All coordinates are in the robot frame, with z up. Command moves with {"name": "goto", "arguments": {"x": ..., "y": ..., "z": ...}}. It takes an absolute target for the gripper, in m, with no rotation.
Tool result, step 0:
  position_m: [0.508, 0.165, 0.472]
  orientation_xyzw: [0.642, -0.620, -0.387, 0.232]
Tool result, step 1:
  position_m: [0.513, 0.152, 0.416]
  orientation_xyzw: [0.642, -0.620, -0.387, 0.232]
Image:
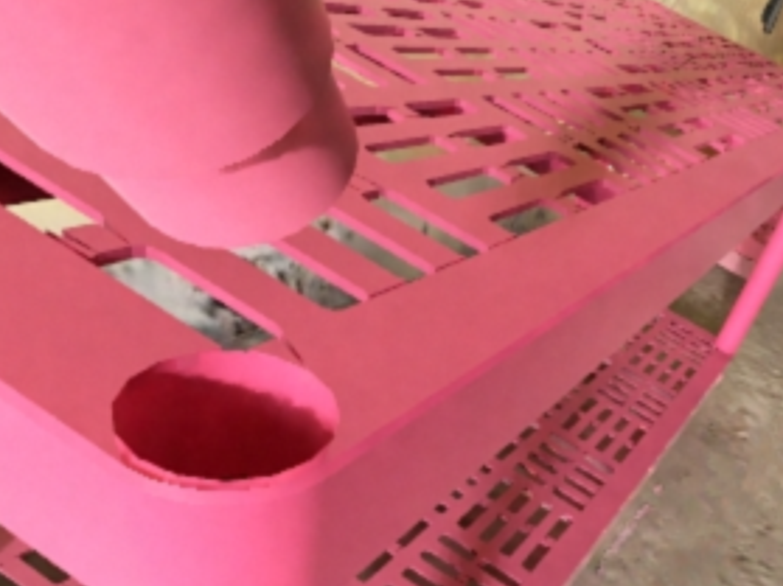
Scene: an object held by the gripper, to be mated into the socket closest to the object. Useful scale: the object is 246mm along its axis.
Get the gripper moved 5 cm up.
{"name": "goto", "arguments": {"x": 0.513, "y": 0.152, "z": 0.466}}
